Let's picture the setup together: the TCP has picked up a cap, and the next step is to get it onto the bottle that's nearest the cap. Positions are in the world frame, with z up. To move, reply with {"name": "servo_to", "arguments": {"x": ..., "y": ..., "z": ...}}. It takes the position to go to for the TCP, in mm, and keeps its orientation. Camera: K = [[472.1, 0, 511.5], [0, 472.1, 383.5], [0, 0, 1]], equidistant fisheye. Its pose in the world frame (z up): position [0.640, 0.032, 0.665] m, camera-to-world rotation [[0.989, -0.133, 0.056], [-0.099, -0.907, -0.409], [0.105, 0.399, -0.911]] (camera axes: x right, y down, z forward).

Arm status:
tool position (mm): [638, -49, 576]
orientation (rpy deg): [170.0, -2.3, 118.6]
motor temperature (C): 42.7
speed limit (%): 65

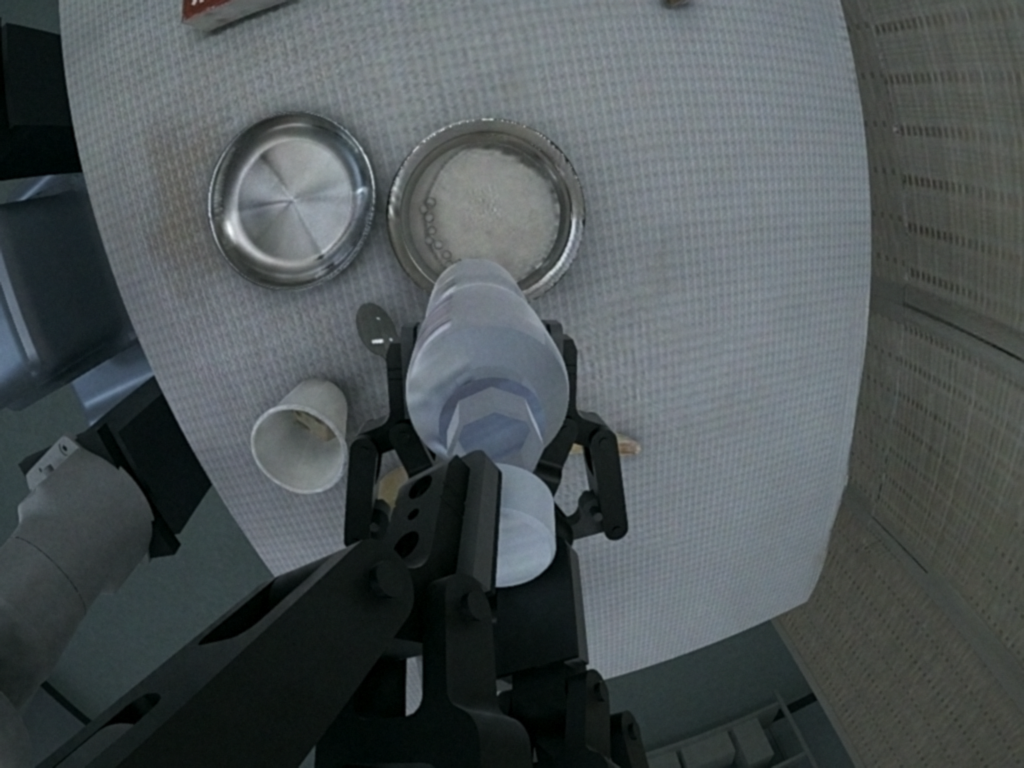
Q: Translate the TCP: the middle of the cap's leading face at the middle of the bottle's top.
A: {"name": "servo_to", "arguments": {"x": 640, "y": -35, "z": 570}}
